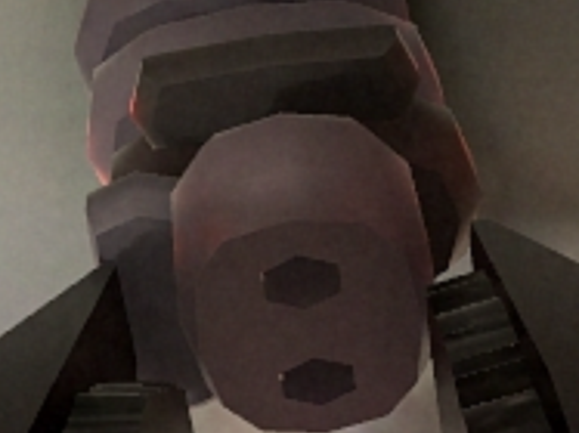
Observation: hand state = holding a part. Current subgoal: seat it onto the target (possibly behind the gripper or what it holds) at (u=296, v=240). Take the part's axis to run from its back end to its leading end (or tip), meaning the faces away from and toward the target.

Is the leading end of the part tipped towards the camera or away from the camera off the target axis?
towards

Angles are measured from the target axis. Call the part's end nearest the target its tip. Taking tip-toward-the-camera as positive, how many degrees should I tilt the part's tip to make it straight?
-12.6 degrees

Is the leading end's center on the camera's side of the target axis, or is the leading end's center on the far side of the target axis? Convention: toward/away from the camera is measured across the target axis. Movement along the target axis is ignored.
camera's side

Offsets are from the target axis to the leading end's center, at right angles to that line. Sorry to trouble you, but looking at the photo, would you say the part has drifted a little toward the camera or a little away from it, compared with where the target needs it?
toward
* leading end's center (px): (299, 228)
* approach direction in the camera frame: [-0.06, -0.53, 0.85]
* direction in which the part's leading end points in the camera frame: [-0.07, -0.70, 0.71]
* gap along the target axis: 3 mm
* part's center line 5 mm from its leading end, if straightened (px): (305, 286)
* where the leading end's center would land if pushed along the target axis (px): (295, 200)
